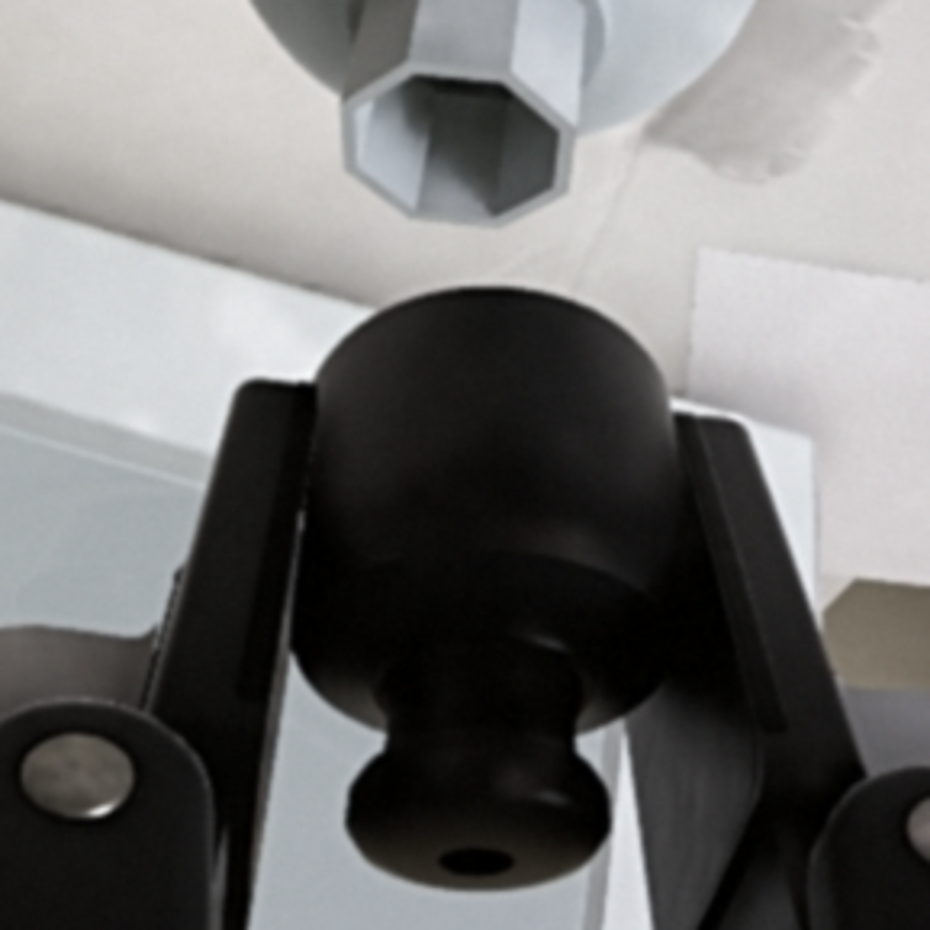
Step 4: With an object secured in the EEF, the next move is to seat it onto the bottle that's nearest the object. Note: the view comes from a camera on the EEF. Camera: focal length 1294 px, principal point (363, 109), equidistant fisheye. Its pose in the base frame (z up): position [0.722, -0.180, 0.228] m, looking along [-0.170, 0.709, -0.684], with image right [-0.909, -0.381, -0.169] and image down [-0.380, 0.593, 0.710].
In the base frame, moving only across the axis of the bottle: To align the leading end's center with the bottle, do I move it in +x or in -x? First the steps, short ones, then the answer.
Move right ≈ -5.8 mm, along [-0.93, -0.36, 0.00]
Move away from the camera ≈ 0.9 mm, along [-0.36, 0.93, 0.00]
x: -5.8 × -0.93 + 0.9 × -0.36 = 5.1 mm
Final answer: +x
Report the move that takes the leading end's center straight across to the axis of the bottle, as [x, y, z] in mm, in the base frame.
[5.1, 3.0, 0.0]
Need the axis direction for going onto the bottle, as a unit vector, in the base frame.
[0.00, 0.00, -1.00]
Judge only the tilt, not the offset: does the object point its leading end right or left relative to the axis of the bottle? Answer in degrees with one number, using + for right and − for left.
-4
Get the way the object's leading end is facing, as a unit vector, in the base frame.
[-0.01, 0.24, -0.97]
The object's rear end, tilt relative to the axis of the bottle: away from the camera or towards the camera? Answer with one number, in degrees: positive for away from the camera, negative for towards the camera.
-13
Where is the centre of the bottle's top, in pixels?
(456, 150)
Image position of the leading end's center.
(488, 414)
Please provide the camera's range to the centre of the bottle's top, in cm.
11.6 cm
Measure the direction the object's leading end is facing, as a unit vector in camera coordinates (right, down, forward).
[0.08, -0.55, 0.83]
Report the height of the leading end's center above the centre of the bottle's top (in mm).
27.2 mm
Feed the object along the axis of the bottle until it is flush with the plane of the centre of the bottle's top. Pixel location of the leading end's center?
(521, 152)
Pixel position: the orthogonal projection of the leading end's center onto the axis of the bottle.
(412, 409)
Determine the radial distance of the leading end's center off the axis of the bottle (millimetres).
5.9 mm
